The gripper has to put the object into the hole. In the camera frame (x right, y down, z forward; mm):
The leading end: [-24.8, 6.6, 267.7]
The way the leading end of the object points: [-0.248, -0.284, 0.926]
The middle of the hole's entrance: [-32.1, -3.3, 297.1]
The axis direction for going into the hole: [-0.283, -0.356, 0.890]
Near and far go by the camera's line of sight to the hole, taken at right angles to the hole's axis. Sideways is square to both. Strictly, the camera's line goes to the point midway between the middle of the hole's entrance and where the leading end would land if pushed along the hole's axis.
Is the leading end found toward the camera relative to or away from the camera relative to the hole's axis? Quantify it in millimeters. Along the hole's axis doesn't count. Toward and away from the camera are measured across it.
2 mm toward
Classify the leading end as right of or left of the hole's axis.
left
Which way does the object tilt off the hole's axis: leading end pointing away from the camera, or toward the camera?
away
